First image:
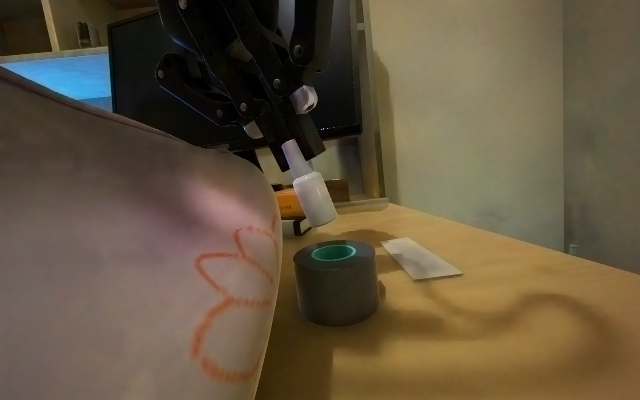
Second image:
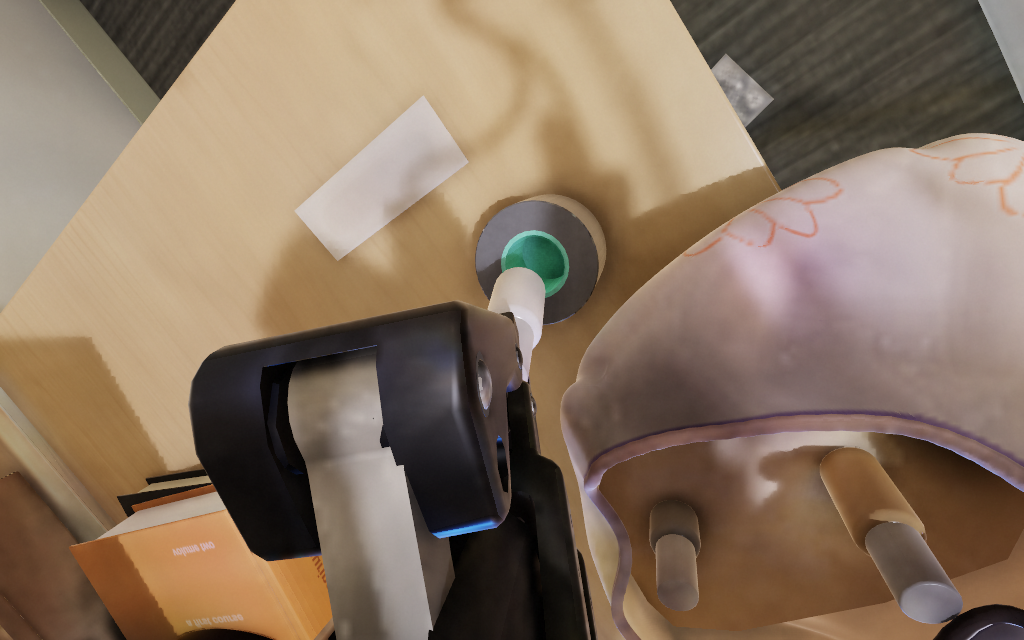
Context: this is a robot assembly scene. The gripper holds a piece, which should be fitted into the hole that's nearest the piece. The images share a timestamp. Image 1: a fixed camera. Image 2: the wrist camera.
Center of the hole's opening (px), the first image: [333, 252]
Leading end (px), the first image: [324, 221]
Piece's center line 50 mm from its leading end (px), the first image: [295, 151]
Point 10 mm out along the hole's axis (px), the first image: [331, 237]
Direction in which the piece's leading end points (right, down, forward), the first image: [0.38, 0.92, 0.11]
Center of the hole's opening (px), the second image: [534, 265]
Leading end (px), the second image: [520, 289]
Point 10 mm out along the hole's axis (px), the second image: [528, 270]
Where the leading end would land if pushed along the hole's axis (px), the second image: [532, 277]
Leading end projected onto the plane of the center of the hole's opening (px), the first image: [327, 250]
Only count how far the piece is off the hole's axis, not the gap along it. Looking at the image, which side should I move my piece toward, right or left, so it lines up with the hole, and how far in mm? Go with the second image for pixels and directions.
Right, 1.0 mm
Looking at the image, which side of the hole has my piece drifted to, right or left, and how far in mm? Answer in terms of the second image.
Left, 1.0 mm
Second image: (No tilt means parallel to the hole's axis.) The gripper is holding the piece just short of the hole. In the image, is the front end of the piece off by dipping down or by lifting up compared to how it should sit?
up
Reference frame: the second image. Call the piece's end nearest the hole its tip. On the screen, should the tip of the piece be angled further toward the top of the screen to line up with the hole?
No
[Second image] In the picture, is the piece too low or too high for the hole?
It's too low in the picture.
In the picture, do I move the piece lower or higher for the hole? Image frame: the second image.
Move it higher in the picture.
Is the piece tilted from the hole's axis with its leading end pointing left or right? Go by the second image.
Left
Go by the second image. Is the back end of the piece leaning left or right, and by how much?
Right, 10°
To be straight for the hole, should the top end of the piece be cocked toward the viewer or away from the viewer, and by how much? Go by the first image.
Away from the viewer, 2°
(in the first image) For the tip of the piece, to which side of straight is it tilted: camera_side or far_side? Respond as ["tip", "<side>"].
["tip", "far_side"]
